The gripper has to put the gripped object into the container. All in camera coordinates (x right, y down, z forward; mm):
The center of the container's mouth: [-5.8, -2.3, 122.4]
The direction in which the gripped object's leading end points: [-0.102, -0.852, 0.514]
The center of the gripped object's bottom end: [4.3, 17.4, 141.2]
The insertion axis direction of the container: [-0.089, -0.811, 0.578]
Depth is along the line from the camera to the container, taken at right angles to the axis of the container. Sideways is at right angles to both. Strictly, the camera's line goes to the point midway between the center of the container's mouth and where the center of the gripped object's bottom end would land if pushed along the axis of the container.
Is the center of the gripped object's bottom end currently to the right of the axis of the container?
yes
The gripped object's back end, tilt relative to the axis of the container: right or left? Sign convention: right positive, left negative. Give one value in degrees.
1
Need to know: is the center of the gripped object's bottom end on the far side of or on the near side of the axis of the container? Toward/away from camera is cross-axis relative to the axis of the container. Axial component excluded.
far side
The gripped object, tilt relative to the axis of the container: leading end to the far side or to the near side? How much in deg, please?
4 degrees to the near side
